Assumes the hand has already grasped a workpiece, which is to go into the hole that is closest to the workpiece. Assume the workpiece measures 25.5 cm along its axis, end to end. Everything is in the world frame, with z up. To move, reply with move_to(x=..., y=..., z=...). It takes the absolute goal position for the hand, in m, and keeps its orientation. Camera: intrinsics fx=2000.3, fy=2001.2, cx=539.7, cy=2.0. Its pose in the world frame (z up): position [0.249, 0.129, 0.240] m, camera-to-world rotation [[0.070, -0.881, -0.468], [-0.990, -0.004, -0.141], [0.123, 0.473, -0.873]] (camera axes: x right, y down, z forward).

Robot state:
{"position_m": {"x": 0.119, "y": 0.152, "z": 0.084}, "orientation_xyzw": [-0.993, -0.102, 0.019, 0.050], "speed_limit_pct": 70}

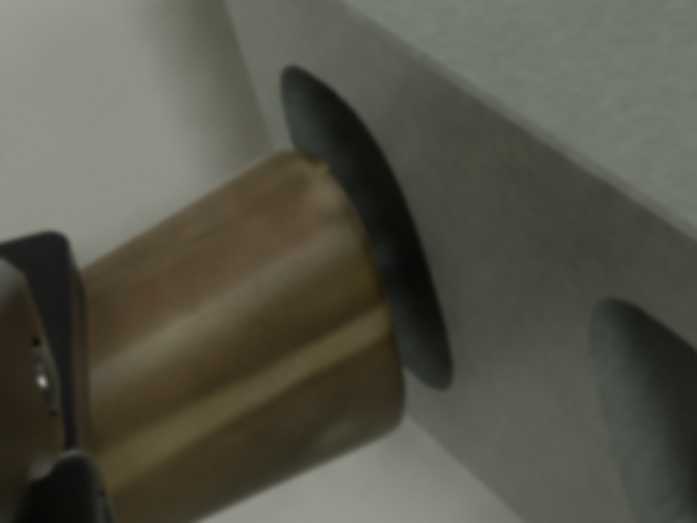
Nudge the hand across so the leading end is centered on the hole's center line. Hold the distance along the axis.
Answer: move_to(x=0.122, y=0.154, z=0.082)
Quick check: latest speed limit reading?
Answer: 70%
